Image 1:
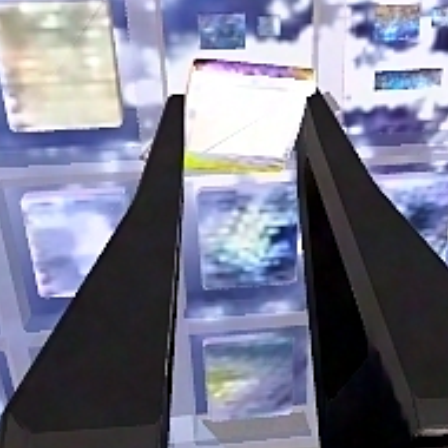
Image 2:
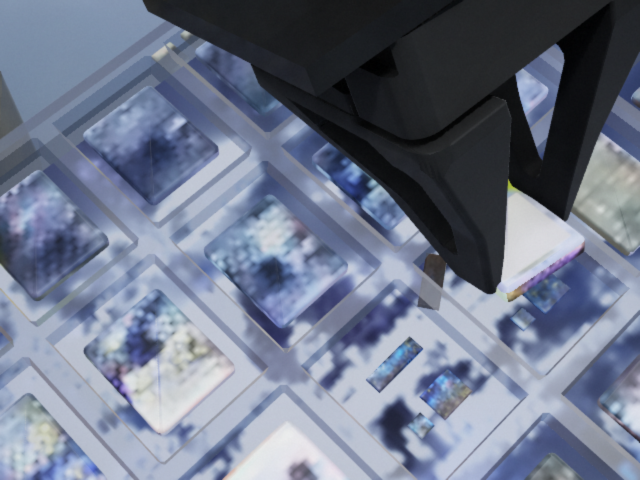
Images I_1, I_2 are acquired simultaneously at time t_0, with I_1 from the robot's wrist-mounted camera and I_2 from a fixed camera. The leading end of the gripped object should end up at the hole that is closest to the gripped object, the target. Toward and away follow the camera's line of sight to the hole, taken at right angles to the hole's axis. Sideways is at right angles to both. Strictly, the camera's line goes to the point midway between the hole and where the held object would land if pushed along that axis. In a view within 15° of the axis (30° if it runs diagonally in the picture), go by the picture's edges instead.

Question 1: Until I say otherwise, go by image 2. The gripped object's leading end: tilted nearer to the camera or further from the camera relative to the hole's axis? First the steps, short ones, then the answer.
Leading end at (508, 243)
10 mm back along its center line: (504, 218)
If it were straight, that would be at (515, 226)
The difference has a component of 3.9 px further from the camera
At about 3.37 px/mm, that's 3.9 / 3.37 = 1.2 mm
Its rear end leans asin(1.2 / 10) = 7° that way, so its leading end points nearer to the camera
Answer: nearer

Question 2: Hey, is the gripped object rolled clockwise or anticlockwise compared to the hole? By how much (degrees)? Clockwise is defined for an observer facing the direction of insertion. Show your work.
Across its leading end, its midline runs from (469, 270) to (547, 217)
Matched to the hole, that would run from (476, 275) to (540, 213)
So it's rolled about 11° clockwise
Answer: 11 degrees clockwise

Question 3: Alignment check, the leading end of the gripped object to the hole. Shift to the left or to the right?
right

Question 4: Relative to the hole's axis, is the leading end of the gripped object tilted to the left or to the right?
right

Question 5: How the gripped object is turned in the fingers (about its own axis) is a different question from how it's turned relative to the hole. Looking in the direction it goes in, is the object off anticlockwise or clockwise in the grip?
clockwise

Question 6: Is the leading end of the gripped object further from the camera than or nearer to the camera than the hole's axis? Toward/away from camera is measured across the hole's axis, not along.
further

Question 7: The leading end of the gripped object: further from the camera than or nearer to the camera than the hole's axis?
further
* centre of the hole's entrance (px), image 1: (240, 67)
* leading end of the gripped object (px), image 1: (240, 110)
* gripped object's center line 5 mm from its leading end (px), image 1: (242, 128)
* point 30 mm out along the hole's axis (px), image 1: (247, 130)
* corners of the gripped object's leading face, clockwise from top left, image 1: (192, 54), (316, 66), (281, 157), (173, 151)
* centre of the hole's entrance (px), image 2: (520, 275)
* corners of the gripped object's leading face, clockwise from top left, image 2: (433, 237), (509, 187), (588, 251), (508, 306)
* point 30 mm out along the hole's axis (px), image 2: (544, 223)
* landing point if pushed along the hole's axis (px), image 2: (502, 257)
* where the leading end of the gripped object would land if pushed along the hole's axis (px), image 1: (239, 94)

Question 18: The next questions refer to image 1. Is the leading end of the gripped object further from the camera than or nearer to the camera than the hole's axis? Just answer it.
further

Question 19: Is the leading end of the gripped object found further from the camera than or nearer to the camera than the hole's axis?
further
